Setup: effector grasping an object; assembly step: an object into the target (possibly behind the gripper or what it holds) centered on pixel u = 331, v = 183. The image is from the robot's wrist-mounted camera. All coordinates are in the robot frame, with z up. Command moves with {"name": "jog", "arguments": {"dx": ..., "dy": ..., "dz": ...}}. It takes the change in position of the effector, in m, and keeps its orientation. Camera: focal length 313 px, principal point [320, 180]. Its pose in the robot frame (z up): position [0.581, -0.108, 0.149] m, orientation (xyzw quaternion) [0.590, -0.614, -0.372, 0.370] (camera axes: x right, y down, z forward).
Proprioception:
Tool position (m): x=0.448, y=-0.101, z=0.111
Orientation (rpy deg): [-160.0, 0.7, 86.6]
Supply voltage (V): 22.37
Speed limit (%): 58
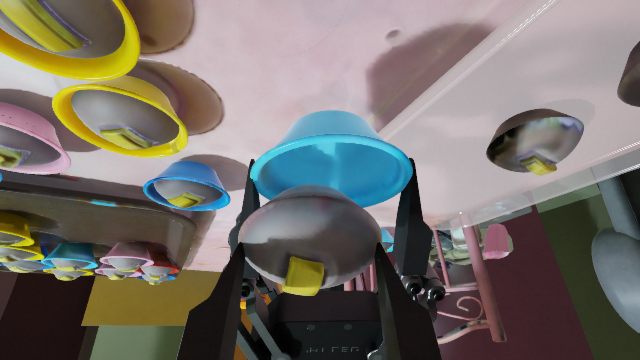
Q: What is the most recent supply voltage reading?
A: 22.37 V
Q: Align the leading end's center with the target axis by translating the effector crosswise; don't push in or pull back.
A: {"name": "jog", "arguments": {"dx": 0.007, "dy": -0.010, "dz": 0.000}}
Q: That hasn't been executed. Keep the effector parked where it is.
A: {"name": "jog", "arguments": {"dx": 0.000, "dy": 0.000, "dz": 0.000}}
